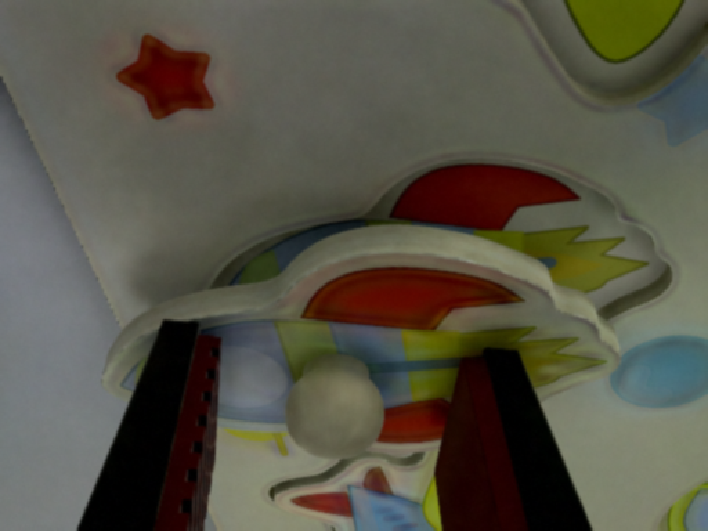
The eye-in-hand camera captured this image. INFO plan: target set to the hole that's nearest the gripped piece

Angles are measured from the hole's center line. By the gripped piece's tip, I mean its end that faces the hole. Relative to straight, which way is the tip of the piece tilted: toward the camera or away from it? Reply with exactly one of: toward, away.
toward

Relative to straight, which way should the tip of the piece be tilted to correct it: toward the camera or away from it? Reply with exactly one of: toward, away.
away

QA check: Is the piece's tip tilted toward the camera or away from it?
The tip is tilted 6° toward the camera.

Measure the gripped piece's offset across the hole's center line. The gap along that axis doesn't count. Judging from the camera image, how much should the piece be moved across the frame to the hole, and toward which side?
11.4 mm toward the right

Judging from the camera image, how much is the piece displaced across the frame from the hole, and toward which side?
11.4 mm toward the left

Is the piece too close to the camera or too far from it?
Too close

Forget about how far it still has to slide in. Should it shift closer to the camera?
No

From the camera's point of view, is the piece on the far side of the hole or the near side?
The near side
